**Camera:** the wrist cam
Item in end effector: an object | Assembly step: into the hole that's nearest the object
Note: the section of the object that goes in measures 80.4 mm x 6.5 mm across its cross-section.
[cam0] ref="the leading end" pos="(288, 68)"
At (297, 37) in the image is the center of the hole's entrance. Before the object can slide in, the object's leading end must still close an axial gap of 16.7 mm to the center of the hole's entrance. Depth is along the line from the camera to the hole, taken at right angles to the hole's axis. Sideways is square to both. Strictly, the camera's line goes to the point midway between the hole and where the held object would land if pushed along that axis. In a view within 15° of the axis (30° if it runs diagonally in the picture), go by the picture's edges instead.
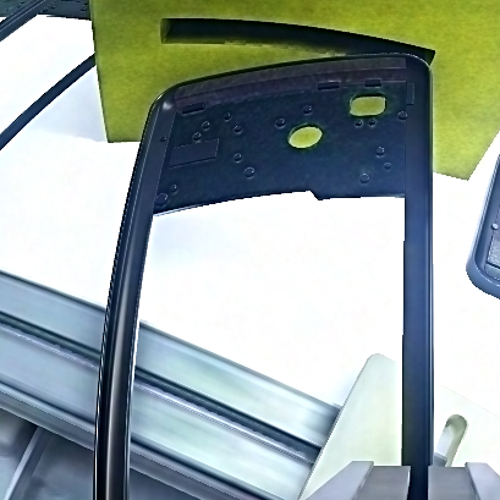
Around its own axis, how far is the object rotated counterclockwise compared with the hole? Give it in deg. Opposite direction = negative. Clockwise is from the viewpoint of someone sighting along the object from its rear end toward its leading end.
19.1

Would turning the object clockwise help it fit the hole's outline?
Yes.

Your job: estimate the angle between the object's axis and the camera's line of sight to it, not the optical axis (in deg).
43.2

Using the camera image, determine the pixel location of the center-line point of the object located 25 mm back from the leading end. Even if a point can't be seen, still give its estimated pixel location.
(278, 127)

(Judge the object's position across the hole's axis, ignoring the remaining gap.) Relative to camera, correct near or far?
Near

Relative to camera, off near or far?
Far

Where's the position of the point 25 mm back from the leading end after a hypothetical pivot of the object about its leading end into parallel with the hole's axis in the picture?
(275, 116)

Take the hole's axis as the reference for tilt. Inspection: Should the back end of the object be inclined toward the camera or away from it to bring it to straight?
The back end should be inclined 9.6° toward the camera.

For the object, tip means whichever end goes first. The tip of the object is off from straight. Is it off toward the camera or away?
toward

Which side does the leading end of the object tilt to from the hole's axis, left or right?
Left

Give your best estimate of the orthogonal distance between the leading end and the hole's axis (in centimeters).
0.18
